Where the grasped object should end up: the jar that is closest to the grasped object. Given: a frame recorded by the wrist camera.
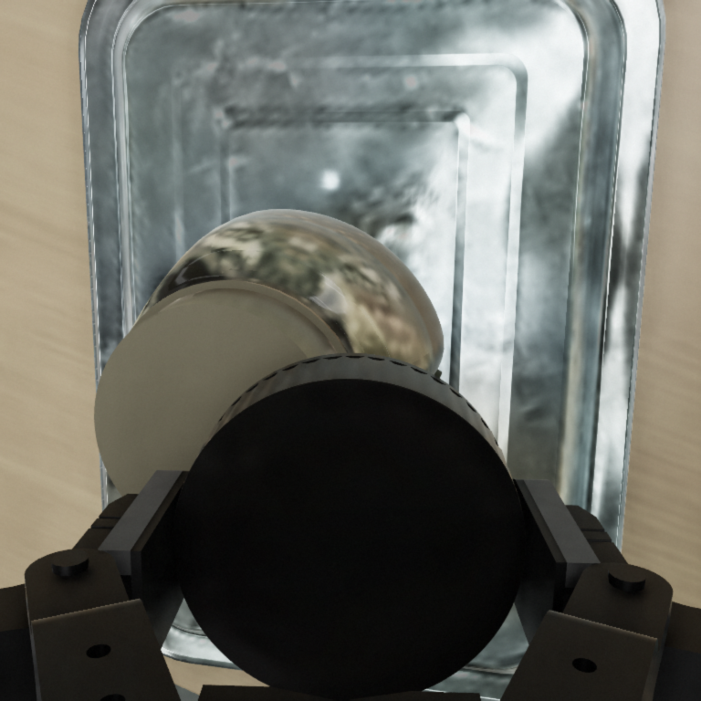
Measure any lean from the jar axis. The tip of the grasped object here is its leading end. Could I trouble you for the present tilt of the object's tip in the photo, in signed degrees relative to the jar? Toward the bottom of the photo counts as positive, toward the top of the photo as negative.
-2°
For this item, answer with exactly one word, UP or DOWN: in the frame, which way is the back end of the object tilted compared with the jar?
DOWN
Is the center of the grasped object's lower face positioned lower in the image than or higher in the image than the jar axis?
Lower
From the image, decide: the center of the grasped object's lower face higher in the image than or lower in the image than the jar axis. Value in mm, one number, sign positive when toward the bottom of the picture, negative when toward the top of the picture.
11.6
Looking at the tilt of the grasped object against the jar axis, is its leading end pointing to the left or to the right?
Left
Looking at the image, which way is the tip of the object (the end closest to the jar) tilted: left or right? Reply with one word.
left
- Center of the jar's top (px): [211, 430]
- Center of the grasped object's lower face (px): [351, 505]
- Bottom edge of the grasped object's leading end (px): [351, 646]
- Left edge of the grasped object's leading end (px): [195, 505]
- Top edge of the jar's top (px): [206, 302]
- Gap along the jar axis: 7.2 mm
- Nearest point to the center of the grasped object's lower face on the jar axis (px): [198, 440]
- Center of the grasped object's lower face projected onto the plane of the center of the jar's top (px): [358, 492]
